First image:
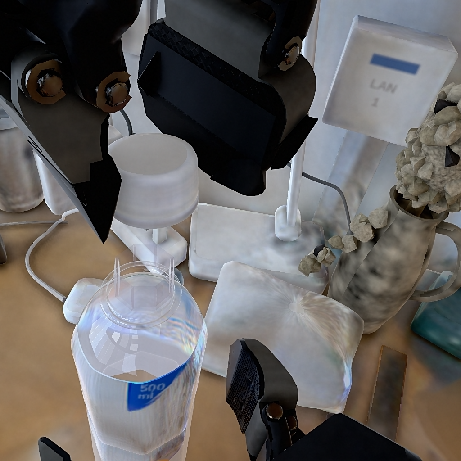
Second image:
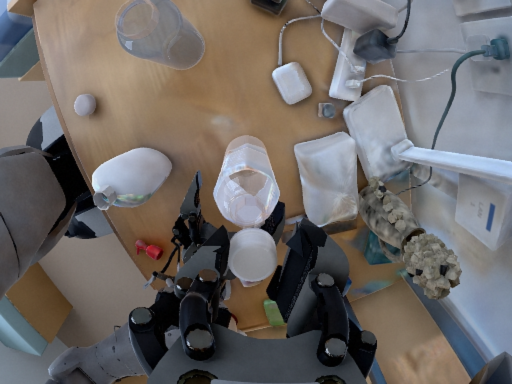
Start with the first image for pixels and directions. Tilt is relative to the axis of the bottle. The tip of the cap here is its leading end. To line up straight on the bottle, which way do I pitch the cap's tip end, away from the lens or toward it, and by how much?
Away from the lens, 3°

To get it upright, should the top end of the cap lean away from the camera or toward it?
toward

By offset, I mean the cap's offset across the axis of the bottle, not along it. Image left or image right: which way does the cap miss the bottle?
Image right

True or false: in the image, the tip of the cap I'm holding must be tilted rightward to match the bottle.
False

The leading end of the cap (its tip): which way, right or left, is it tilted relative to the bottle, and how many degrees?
Right, 4°

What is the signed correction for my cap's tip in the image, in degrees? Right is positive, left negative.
-4°

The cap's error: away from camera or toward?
Toward the camera.

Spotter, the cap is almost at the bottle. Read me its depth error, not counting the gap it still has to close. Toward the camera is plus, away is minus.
+1.8 mm
